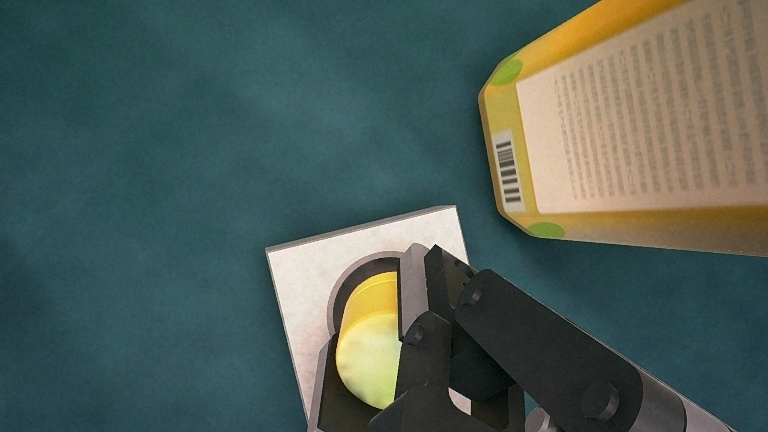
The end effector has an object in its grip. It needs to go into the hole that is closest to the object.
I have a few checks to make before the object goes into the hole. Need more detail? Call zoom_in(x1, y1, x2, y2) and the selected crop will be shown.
zoom_in(300, 210, 500, 410)
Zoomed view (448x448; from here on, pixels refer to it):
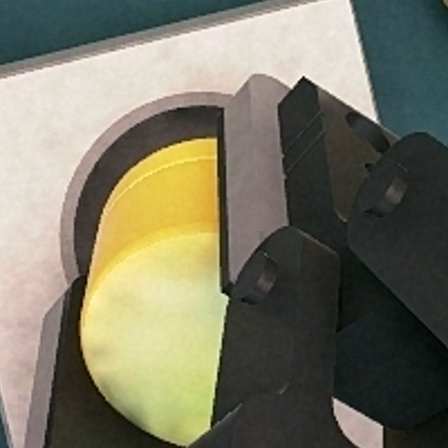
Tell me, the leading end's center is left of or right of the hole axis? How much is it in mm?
0.1 mm left
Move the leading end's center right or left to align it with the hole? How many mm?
0.1 mm right
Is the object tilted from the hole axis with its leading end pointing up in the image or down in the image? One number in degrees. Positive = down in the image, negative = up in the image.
-24
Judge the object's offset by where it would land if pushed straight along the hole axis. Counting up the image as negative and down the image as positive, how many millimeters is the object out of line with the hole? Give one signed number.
-0.6 mm
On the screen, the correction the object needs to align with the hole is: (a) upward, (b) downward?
(b) downward
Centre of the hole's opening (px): (200, 232)
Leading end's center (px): (224, 247)
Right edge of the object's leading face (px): (350, 261)
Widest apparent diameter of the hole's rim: 257 px
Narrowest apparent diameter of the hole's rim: 247 px
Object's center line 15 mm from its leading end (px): (215, 317)
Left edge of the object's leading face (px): (98, 233)
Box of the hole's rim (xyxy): [73, 105, 324, 359]
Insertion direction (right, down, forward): [-0.18, -0.01, 0.98]
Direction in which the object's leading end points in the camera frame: [0.09, -0.41, 0.91]
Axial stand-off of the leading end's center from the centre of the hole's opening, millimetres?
Hard to tell from nearly end-on: roughly 2 to 24 mm. A side view would help.
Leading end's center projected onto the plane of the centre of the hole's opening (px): (199, 228)
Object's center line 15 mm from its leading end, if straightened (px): (250, 267)
